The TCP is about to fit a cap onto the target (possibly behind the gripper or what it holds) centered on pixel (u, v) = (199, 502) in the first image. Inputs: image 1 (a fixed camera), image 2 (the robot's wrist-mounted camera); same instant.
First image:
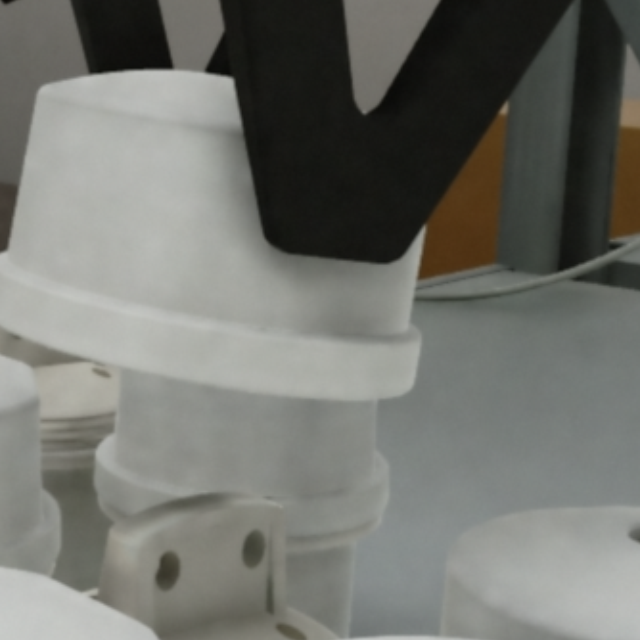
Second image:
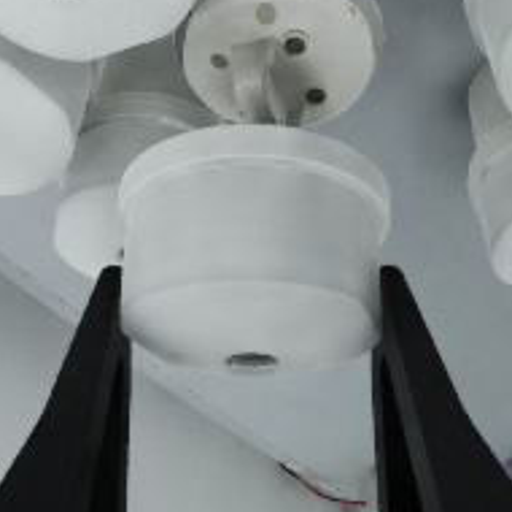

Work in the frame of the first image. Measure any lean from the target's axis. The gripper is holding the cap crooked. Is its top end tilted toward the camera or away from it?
away

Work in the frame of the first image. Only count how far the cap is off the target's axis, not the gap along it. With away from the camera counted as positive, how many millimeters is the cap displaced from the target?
-2.7 mm

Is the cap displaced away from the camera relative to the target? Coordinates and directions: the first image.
No

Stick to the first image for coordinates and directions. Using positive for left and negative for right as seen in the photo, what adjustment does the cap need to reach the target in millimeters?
-1.4 mm

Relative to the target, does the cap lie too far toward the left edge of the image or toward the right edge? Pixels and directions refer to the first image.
It lies too far toward the left edge.

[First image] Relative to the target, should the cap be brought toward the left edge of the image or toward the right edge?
It should be brought toward the right edge.

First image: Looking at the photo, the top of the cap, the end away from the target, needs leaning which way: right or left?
left
